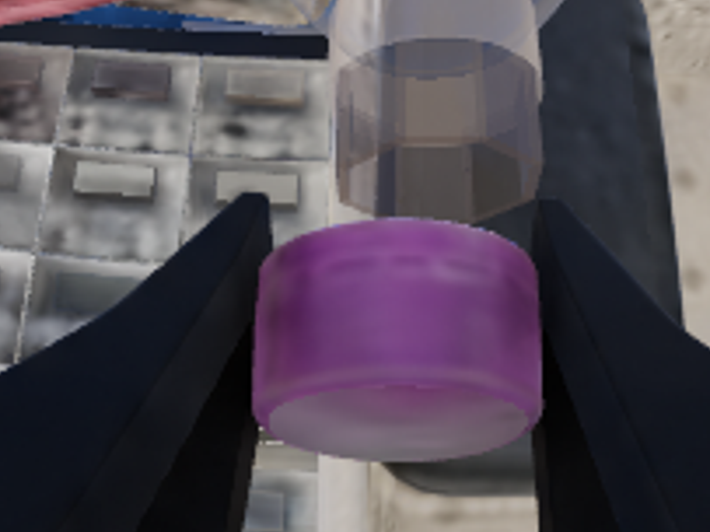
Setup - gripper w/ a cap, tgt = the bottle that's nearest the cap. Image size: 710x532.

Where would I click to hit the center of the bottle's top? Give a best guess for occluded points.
[438, 184]
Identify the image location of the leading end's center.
[397, 283]
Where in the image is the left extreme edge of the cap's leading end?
[259, 282]
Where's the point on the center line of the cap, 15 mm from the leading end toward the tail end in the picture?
[397, 410]
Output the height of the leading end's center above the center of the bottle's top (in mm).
12.0 mm
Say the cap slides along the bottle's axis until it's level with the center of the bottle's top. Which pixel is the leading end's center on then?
[397, 186]
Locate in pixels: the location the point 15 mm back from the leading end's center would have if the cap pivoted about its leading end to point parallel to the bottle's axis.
[398, 414]
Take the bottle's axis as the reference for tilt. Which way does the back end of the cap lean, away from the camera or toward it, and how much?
Toward the camera, 5.5 degrees.
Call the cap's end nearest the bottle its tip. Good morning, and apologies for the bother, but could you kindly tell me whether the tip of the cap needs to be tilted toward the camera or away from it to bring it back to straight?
Toward
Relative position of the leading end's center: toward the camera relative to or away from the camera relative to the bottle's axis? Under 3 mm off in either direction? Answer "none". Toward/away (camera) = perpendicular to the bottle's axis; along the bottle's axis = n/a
none
